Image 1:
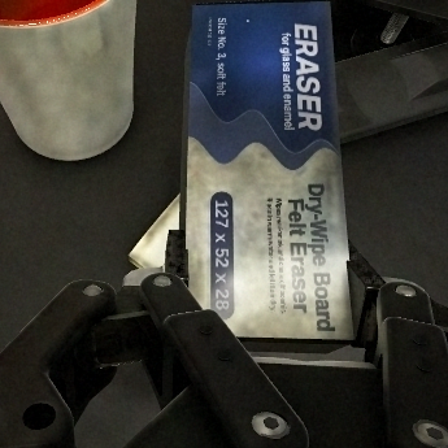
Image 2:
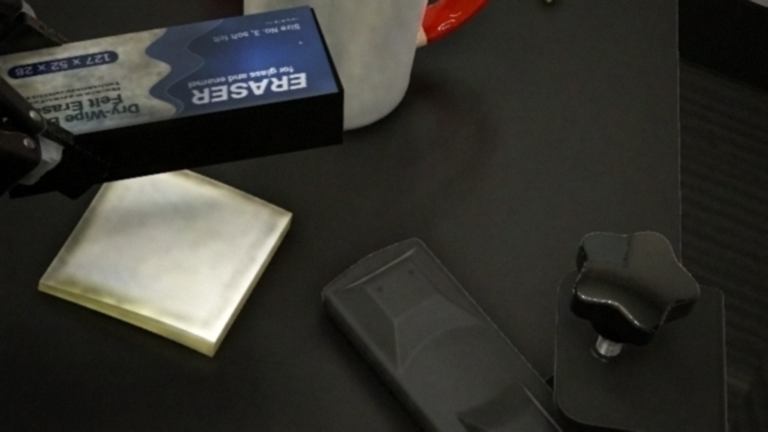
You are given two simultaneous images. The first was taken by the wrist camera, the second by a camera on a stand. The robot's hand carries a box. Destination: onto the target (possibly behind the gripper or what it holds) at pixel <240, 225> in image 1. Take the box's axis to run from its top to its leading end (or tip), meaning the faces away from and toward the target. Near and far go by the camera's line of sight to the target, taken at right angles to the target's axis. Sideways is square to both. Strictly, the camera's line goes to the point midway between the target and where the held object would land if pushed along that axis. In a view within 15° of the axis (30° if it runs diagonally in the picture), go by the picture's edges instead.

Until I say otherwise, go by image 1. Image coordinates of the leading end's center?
(248, 185)

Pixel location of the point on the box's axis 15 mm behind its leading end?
(252, 169)

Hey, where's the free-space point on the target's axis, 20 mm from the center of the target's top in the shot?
(247, 209)

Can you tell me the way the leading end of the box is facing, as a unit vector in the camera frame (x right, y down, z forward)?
[0.07, 0.30, 0.95]

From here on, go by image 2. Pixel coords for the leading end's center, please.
(166, 124)

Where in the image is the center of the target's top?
(194, 248)

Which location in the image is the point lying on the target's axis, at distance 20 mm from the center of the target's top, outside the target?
(196, 216)

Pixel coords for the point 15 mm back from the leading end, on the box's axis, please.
(163, 96)

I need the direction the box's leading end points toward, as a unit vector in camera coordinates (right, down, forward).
[0.01, 0.70, 0.72]

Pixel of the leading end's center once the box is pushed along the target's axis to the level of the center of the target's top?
(160, 236)

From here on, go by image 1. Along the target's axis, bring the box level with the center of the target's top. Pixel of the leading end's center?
(225, 246)

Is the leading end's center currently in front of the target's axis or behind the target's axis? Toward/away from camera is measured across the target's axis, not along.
in front

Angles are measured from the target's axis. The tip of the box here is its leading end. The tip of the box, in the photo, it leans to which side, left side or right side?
right

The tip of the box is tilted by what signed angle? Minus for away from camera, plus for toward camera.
-7°

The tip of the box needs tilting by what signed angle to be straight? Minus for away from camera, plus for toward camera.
+7°
